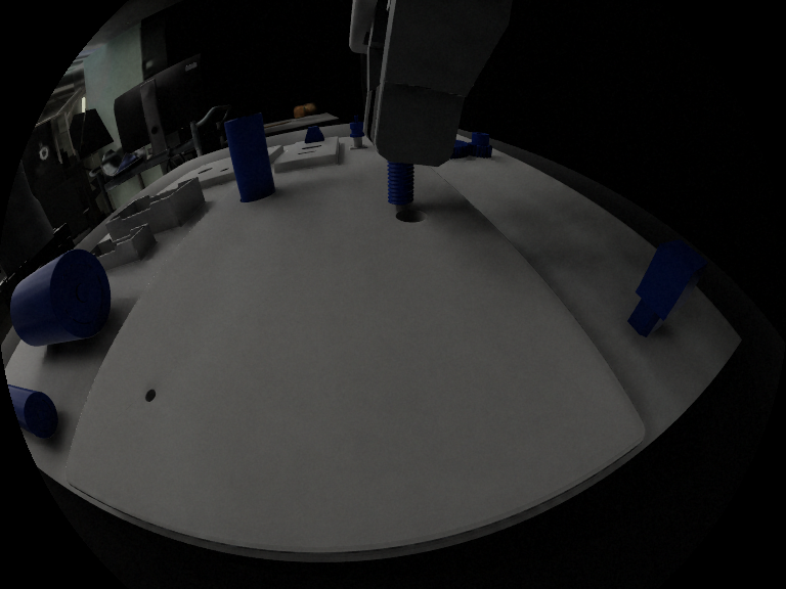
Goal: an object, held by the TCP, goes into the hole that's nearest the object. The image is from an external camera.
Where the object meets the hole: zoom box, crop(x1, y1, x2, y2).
crop(330, 140, 440, 250)
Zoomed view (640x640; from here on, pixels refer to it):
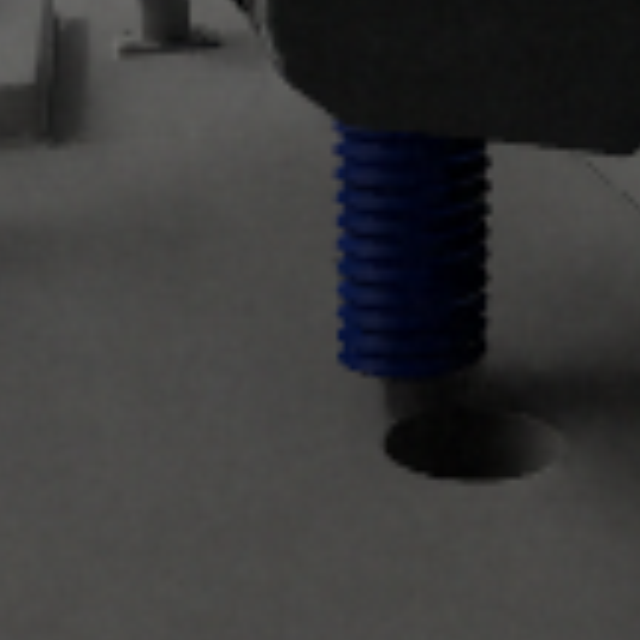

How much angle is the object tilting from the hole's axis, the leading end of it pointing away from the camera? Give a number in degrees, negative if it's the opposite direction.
-1

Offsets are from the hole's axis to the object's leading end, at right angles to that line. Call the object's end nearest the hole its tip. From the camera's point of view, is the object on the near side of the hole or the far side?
The far side.

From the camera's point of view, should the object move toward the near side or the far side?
Toward the near side.

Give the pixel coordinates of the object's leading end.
(412, 355)

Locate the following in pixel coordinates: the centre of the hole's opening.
(474, 441)

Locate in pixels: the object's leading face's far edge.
(413, 330)

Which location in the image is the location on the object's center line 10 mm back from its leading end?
(412, 177)

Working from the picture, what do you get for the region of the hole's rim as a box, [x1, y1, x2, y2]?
[385, 406, 561, 479]

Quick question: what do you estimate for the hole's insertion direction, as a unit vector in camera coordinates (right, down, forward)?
[0.02, 0.76, 0.65]

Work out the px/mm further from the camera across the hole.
8.0

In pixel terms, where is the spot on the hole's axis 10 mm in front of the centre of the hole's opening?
(475, 255)

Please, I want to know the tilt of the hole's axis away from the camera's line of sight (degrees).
66

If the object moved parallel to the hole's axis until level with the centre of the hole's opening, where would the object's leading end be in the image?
(413, 391)

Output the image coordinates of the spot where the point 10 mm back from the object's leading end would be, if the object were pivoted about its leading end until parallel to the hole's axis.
(410, 177)
